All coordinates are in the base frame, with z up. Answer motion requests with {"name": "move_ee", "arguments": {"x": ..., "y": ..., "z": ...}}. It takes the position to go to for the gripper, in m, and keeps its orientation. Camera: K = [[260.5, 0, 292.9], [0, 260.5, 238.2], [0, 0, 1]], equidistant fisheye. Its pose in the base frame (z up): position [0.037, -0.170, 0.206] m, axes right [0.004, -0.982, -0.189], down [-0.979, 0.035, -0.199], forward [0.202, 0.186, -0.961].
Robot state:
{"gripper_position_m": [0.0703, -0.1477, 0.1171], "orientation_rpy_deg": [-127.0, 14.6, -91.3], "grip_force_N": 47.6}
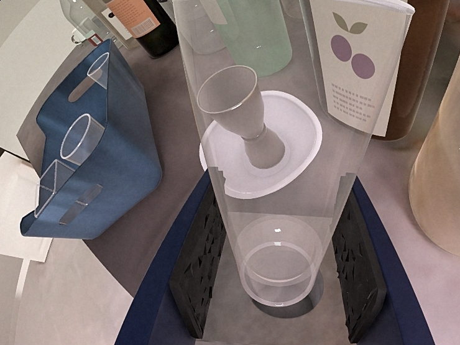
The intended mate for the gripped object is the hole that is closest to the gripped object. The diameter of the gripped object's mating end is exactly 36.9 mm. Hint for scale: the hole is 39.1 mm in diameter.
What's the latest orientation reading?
[-127.0, 14.6, -91.3]
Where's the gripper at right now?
[0.0703, -0.1477, 0.1171]
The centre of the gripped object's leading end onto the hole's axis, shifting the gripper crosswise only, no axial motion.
{"name": "move_ee", "arguments": {"x": 0.0727, "y": -0.1513, "z": 0.1148}}
